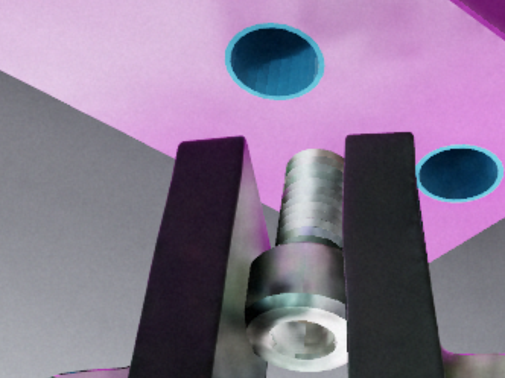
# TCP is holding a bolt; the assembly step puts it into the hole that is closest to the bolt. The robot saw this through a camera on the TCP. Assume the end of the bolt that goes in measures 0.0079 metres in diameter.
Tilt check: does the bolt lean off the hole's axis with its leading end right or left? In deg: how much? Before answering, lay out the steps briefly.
Leading end at (318, 173)
20 mm back along its center line: (305, 311)
If it were straight, that would be at (306, 319)
The difference has a component of 2.9 px left
At about 9.85 px/mm, that's 2.9 / 9.85 = 0.3 mm
Its back end leans asin(0.3 / 20) = 1° that way, so its leading end points right
Answer: 1° right
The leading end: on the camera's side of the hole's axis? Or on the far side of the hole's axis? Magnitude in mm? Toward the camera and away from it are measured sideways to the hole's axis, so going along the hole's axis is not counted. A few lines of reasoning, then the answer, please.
Leading end at (318, 173), hole at (274, 63)
Gap along the axis ≈ 16.7 mm
Pushed straight in, it lands at (326, 79)
Its miss has a component of 9.6 px away from the camera
Scale that way ≈ 5.72 px/mm
Offset = 9.6 / 5.72 = 1.7 mm
Answer: 1.7 mm to the far side
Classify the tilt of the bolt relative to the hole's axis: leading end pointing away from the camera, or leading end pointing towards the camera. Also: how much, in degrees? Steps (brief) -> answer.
If it were straight, the bolt would be seen about 49° from end-on
It's seen about 44° from end-on
Its back end leans 49 - 44 = 5° towards the camera, so its leading end points away from the camera
Answer: 5° away
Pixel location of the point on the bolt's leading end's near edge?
(322, 148)
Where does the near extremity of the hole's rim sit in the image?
(277, 27)
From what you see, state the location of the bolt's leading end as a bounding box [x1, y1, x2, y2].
[285, 148, 351, 196]
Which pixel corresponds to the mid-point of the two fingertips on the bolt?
(309, 193)
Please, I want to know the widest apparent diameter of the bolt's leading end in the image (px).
67
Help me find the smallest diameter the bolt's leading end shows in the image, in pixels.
47
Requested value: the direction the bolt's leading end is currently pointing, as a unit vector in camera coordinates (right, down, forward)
[0.08, -0.71, 0.70]
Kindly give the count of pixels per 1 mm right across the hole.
7.6
